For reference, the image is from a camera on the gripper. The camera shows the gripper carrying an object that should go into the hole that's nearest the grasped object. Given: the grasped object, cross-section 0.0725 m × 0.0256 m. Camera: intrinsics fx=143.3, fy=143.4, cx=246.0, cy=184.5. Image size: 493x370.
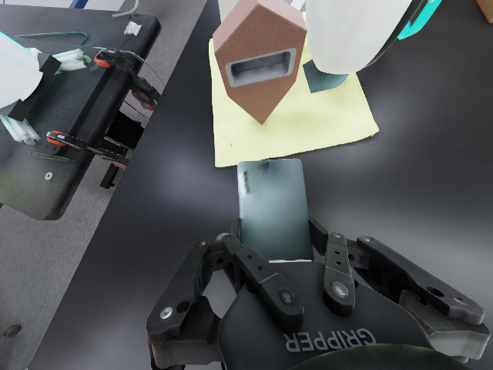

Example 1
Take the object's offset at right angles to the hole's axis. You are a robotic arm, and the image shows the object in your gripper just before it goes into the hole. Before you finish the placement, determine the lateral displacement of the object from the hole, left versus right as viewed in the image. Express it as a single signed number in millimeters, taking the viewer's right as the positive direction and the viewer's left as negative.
-10.5 mm

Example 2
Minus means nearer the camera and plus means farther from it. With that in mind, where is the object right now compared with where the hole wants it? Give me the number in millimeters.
+8.4 mm

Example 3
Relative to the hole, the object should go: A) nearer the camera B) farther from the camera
A

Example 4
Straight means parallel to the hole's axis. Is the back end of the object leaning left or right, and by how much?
Left, 5°

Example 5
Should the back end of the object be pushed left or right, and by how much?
Right, 5°

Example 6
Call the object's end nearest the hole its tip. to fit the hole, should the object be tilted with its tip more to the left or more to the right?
left

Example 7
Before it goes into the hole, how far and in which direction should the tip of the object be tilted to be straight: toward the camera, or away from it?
3° away from the camera

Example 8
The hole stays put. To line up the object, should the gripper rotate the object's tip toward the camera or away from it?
Rotate the tip 3° away from the camera.
